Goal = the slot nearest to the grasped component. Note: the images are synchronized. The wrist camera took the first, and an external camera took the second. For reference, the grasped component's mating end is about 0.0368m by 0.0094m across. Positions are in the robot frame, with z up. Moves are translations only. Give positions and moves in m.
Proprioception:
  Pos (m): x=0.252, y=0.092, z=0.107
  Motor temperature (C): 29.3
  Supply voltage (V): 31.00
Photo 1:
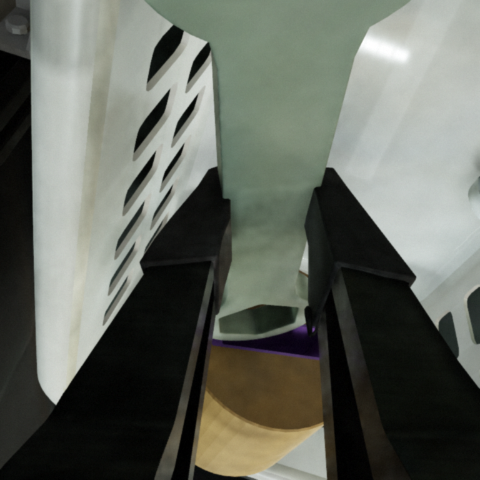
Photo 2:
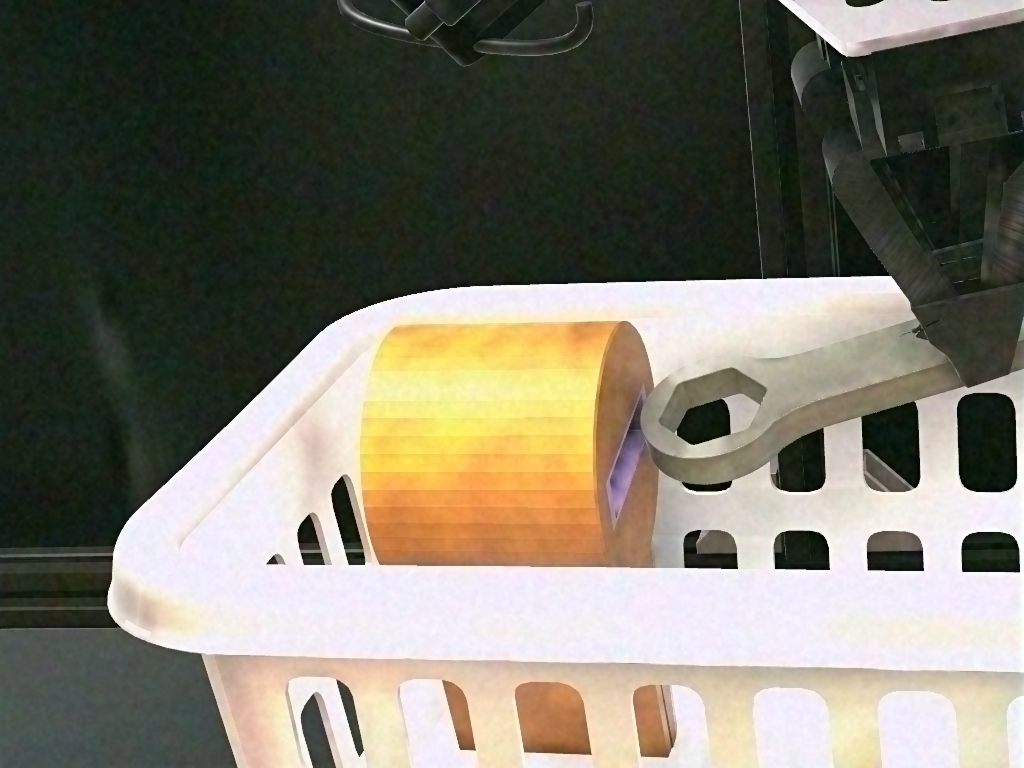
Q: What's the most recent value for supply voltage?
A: 31.00 V

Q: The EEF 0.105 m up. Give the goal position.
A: x=0.252, y=0.092, z=0.212
